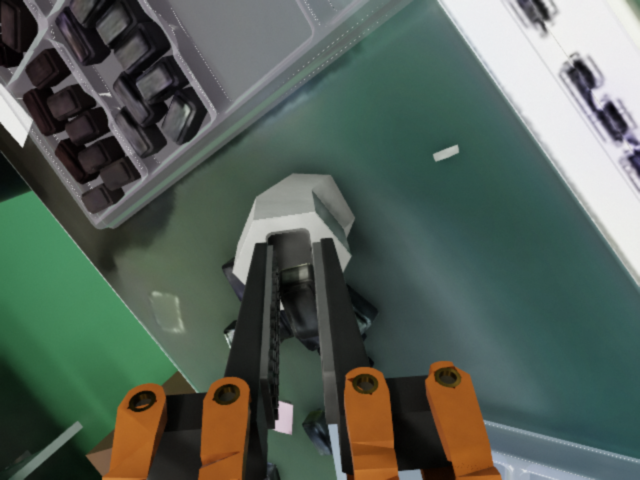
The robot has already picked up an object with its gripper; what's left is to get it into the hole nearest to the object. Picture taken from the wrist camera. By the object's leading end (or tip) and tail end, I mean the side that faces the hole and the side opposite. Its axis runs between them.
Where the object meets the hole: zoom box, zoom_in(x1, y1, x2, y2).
zoom_in(240, 200, 400, 360)
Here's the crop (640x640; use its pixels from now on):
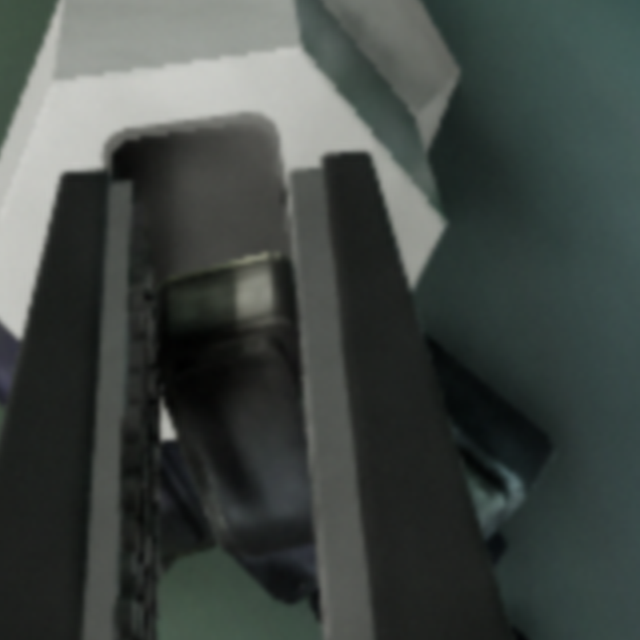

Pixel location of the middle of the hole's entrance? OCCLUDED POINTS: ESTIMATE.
(208, 257)

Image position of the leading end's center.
(255, 371)

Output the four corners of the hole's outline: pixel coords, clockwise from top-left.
(105, 142), (269, 119), (305, 366), (150, 388)

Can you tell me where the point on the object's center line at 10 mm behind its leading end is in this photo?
(258, 436)

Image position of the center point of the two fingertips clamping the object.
(224, 276)

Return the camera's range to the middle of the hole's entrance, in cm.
20.5 cm

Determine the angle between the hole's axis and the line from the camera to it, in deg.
28°

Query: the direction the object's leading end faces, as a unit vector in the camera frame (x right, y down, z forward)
[-0.06, -0.52, 0.85]

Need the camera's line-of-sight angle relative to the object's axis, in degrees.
38°

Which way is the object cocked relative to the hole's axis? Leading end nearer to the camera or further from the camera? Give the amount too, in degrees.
nearer, 7°

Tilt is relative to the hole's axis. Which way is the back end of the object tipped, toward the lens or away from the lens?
Away from the lens

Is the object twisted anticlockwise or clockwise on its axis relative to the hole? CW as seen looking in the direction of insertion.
anticlockwise

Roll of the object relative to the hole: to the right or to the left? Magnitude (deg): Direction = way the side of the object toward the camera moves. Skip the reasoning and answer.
left, 8°

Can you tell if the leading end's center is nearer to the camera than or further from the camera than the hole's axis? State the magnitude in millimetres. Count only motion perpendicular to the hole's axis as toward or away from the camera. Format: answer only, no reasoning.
further, 4.2 mm

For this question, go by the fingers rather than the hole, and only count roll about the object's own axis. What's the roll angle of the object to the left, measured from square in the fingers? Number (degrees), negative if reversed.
12
